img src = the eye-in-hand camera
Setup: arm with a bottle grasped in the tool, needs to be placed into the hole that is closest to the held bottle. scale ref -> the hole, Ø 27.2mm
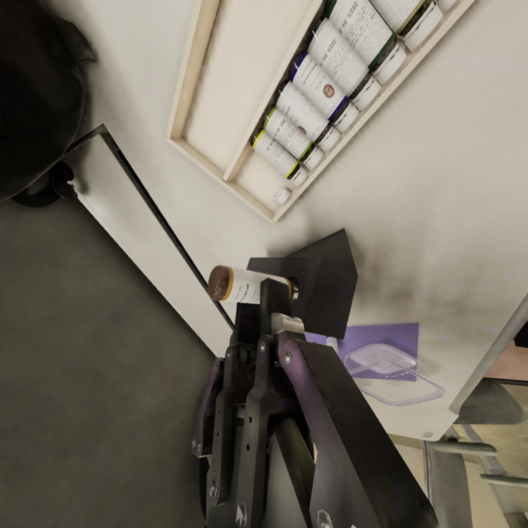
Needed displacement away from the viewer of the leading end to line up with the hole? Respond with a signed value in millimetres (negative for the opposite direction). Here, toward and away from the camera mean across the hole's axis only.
17.0
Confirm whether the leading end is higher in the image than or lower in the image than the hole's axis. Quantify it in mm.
3.3 mm lower
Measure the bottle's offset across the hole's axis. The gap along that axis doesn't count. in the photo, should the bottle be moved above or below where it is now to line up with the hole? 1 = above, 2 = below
1
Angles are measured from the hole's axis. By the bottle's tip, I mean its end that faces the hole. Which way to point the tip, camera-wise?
Toward the camera.
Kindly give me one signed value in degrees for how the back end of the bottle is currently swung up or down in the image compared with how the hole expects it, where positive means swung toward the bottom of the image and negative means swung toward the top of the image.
+7°
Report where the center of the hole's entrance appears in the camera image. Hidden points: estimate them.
(289, 288)
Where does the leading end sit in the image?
(290, 292)
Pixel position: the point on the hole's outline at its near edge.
(298, 291)
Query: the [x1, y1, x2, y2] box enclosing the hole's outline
[281, 276, 299, 302]
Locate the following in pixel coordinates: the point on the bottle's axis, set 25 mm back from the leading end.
(268, 289)
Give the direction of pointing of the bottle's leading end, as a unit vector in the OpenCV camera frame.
[0.79, 0.20, 0.58]
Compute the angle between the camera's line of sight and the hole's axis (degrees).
50
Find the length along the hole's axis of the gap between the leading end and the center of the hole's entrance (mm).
11.9
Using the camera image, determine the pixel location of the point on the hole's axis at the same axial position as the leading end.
(280, 285)
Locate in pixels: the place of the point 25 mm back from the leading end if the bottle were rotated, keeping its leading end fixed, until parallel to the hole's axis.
(268, 285)
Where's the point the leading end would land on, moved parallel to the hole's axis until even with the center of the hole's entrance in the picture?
(300, 296)
